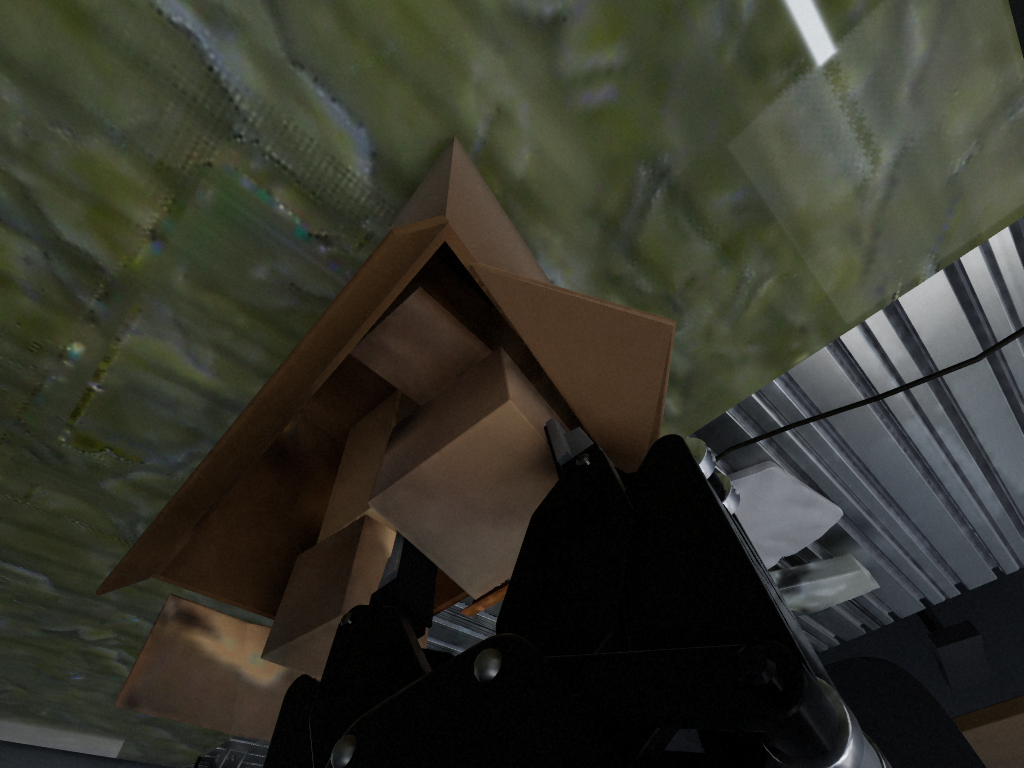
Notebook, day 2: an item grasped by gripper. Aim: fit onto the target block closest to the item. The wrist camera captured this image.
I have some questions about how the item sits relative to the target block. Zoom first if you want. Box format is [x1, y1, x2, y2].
[290, 320, 730, 760]
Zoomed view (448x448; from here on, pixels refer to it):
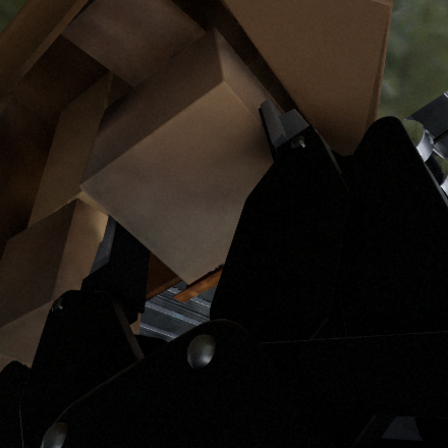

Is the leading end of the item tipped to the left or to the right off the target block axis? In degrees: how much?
1° right

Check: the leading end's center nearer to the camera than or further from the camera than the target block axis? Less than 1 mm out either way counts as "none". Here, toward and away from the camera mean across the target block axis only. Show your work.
Leading end at (200, 115), target block at (133, 33)
Gap along the axis ≈ 64.2 mm
Pushed straight on, it lands at (196, 36)
Its miss has a component of 0.1 px further from the camera
Scale that way ≈ 1.55 px/mm
Offset = 0.1 / 1.55 = 0.1 mm
Answer: none

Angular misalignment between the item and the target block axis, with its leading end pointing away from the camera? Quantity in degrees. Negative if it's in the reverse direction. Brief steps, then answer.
If it were straight, the item would be seen about 42° from end-on
It's seen about 28° from end-on
Its tail end leans 42 - 28 = 14° nearer to the camera, so its leading end points further from the camera
Answer: 14

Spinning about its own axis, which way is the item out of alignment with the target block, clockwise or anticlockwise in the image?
It's out clockwise.

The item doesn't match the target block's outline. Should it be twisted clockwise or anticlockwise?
anticlockwise

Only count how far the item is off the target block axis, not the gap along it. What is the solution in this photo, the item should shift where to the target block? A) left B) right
A

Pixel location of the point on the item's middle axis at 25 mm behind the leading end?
(202, 145)

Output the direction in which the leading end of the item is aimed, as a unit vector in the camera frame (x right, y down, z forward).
[-0.08, -0.38, 0.92]

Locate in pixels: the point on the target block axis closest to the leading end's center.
(122, 113)
